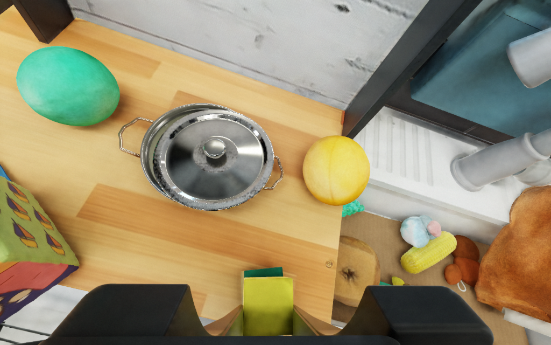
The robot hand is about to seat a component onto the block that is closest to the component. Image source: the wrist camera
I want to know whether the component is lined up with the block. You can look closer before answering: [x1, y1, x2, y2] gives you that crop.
[210, 195, 360, 345]
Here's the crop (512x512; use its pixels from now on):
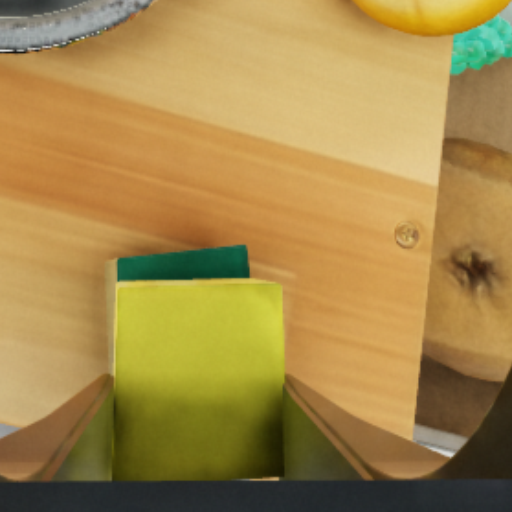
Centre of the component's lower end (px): (186, 359)
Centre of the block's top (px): (189, 325)
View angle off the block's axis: 11°
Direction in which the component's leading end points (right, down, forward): [-0.14, 0.38, 0.92]
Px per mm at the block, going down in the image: 5.3
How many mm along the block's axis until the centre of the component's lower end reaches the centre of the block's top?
Can't tell exactly from nearly end-on: roughly 0 to 8 mm. A side view would settle it.
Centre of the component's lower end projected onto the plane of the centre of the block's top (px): (184, 358)
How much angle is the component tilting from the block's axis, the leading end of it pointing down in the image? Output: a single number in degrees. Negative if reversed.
-2
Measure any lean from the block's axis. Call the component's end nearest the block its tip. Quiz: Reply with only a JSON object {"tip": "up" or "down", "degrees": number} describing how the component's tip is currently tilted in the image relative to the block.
{"tip": "up", "degrees": 2}
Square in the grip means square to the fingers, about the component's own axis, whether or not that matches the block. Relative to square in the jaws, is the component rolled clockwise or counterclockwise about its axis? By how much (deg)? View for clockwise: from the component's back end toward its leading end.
Counterclockwise, 1°
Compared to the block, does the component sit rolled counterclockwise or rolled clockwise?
Clockwise
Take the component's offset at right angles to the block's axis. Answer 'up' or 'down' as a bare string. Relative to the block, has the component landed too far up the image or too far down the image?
down
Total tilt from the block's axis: 5°
